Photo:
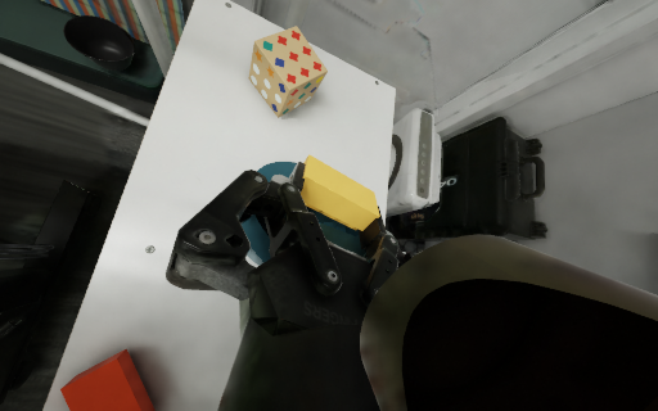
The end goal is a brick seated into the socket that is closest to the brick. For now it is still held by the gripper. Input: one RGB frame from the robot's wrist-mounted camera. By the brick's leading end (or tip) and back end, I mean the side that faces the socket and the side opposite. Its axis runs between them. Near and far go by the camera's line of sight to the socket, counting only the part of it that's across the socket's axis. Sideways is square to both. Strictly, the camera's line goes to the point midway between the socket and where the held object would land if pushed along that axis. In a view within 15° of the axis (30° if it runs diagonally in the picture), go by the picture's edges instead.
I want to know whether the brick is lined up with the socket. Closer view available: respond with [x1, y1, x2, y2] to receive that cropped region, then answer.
[260, 150, 390, 280]
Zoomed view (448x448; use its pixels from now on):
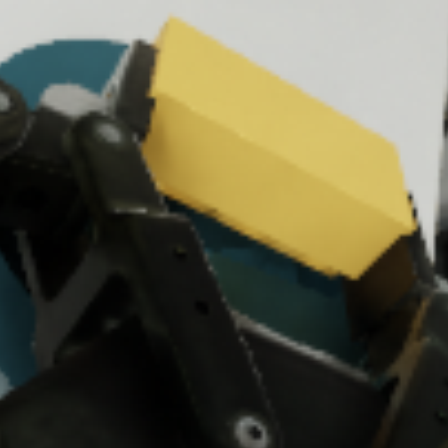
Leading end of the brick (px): x=233, y=191
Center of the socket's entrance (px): x=221, y=207
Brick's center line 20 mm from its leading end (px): x=281, y=132
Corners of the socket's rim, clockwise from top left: x=102, y=114, x=320, y=209, x=340, y=301, x=92, y=205
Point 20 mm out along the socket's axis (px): x=267, y=150
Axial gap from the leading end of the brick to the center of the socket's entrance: 7 mm
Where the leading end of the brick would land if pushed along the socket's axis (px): x=218, y=209
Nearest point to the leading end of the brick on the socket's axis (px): x=236, y=189
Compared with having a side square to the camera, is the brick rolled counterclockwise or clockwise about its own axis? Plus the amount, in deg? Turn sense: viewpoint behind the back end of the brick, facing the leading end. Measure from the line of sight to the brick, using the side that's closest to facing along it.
Counterclockwise, 21.3°
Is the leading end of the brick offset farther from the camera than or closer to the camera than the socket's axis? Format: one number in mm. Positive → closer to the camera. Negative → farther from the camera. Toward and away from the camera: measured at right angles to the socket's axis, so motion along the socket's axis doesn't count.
2
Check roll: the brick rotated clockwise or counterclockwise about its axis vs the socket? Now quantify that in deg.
Clockwise, 6.1°
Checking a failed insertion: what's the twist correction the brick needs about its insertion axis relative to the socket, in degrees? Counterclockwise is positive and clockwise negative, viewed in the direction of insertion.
6.1°
